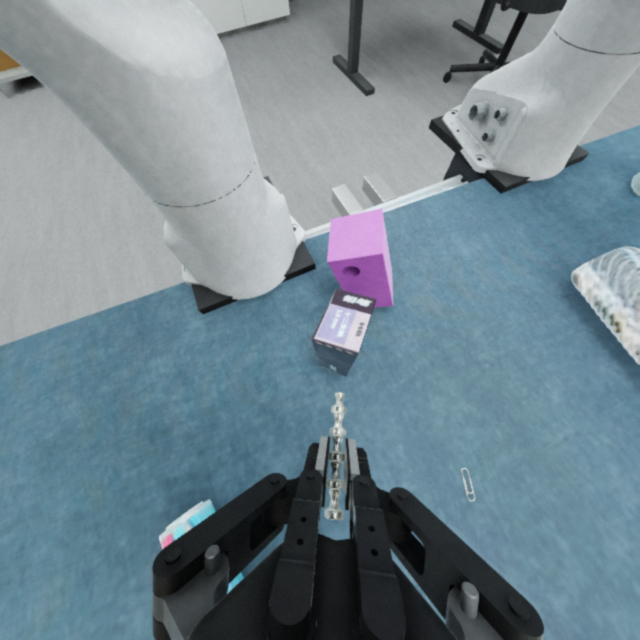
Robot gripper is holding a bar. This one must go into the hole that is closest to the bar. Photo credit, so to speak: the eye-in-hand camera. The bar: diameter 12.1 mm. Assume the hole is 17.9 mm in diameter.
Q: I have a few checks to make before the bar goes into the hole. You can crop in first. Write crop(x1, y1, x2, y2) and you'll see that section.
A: crop(210, 140, 530, 460)
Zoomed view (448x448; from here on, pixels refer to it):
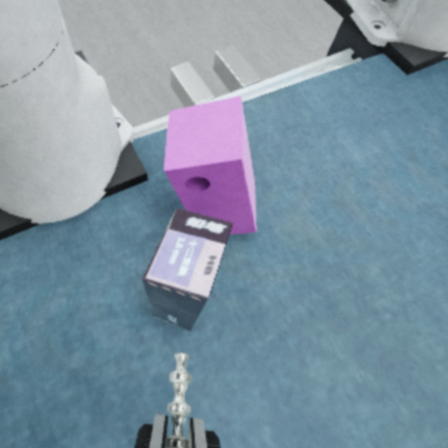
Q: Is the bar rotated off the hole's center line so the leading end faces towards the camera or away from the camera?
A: away
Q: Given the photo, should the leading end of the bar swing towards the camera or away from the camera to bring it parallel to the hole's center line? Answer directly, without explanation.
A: towards
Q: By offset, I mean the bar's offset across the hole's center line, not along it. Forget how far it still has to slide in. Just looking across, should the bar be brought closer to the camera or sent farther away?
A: farther away
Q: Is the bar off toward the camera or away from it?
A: toward
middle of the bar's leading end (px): (181, 353)
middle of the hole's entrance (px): (197, 184)
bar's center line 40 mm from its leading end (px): (177, 432)
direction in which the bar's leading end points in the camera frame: [0.09, -0.85, 0.52]
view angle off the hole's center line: 56°
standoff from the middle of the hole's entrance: 118.5 mm
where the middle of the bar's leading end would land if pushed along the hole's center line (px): (190, 179)
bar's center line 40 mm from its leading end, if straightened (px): (177, 431)
